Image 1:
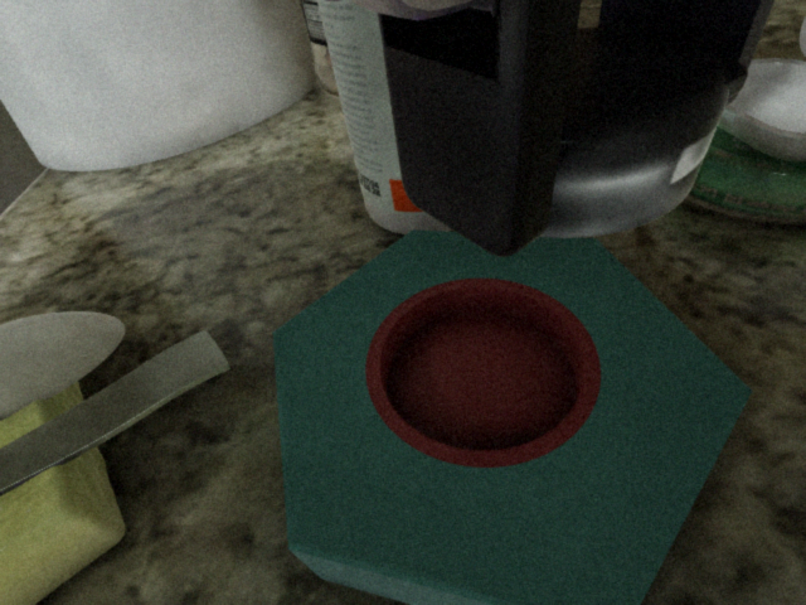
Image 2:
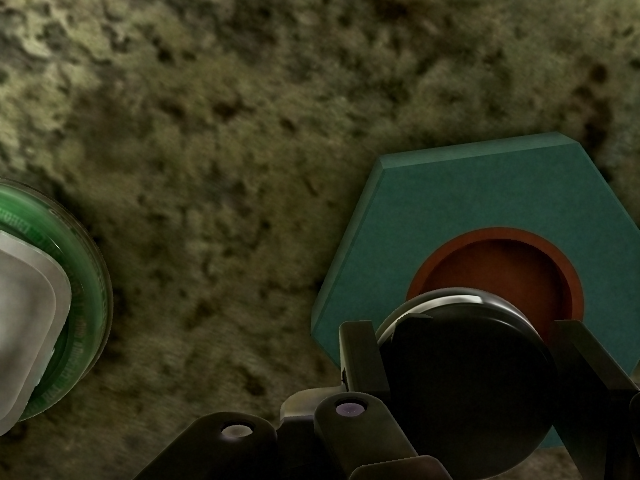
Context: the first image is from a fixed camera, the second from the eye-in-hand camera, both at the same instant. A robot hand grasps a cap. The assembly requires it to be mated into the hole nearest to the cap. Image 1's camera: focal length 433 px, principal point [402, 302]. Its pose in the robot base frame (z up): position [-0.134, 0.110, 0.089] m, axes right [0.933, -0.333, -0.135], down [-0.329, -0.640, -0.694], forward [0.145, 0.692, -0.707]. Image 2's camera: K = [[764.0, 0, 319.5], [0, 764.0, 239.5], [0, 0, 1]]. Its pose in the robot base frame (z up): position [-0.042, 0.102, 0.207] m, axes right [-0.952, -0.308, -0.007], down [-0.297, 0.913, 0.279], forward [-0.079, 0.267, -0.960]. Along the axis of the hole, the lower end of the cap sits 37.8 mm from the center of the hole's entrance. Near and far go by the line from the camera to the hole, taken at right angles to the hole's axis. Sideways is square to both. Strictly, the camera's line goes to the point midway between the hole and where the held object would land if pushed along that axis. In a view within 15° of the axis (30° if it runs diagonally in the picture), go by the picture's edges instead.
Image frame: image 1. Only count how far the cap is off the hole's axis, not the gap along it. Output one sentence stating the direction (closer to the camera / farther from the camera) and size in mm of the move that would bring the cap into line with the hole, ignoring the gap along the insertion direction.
Move it 12.2 mm closer to the camera.
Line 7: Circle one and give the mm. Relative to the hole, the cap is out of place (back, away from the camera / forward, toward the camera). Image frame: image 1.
Back, away from the camera, 12.2 mm
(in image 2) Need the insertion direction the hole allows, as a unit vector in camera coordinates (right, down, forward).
[0.01, -0.28, 0.96]
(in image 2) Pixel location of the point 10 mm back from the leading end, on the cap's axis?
[461, 391]
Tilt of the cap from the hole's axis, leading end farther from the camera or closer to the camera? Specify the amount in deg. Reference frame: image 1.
1° farther
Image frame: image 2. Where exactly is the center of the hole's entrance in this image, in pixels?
[493, 313]
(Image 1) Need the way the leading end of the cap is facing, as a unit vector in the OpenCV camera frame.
[0.12, 0.69, 0.72]
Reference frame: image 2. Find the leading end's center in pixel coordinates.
[453, 371]
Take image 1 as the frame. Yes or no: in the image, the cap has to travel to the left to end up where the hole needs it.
Yes
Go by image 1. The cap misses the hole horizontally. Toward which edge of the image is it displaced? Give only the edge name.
right
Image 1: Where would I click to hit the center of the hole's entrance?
[477, 355]
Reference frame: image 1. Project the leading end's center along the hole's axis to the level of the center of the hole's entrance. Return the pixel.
[535, 317]
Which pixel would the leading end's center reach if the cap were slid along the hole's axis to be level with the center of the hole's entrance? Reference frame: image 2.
[431, 309]
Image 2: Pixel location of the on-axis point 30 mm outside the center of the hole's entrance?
[520, 361]
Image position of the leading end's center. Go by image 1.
[554, 163]
